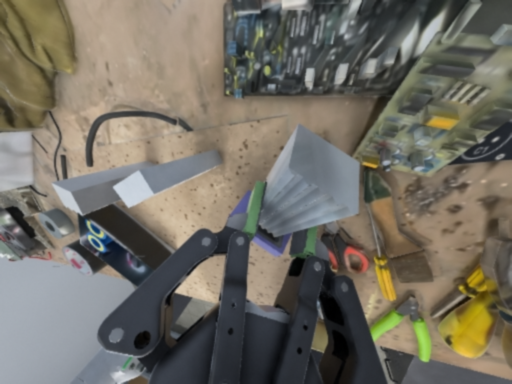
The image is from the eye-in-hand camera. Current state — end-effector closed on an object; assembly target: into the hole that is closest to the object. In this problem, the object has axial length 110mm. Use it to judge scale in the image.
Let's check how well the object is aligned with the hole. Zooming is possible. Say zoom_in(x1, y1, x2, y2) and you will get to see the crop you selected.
zoom_in(230, 90, 400, 260)
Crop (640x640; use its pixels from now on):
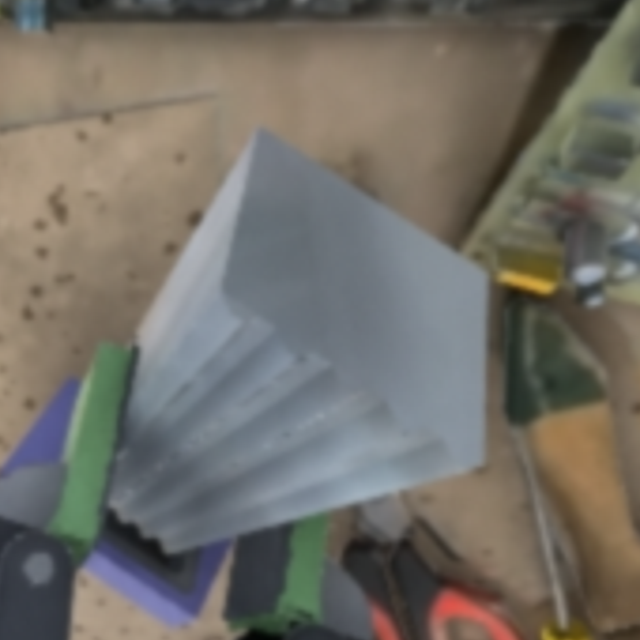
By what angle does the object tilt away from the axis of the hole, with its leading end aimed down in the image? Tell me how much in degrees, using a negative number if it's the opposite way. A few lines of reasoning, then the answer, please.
Leading end at (133, 474)
50 mm back along its center line: (192, 425)
If it were straight, that would be at (196, 402)
The difference has a component of 23.5 px down in the image
At about 4.25 px/mm, that's 23.5 / 4.25 = 5.5 mm
Its back end leans asin(5.5 / 50) = 6° that way, so its leading end points up in the image
So: -6
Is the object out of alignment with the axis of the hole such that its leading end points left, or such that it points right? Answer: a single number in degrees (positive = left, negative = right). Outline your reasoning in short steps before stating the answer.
Leading end at (133, 474)
50 mm back along its center line: (192, 425)
If it were straight, that would be at (196, 402)
The difference has a component of 5.6 px left
At about 4.4 px/mm, that's 5.6 / 4.4 = 1.3 mm
Its back end leans asin(1.3 / 50) = 1° that way, so its leading end points right
So: -1
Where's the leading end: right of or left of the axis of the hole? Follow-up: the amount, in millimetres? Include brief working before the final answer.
Leading end at (133, 474), hole at (138, 494)
Gap along the axis ≈ 7.5 mm
Pushed straight in, it lands at (126, 482)
Its miss has a component of 11.4 px left
Scale that way ≈ 3.22 px/mm
Offset = 11.4 / 3.22 = 3.5 mm
So: Left, 3.5 mm
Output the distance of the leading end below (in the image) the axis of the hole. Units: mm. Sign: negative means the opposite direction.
-3.6
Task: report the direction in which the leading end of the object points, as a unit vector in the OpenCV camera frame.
[-0.19, 0.35, 0.92]
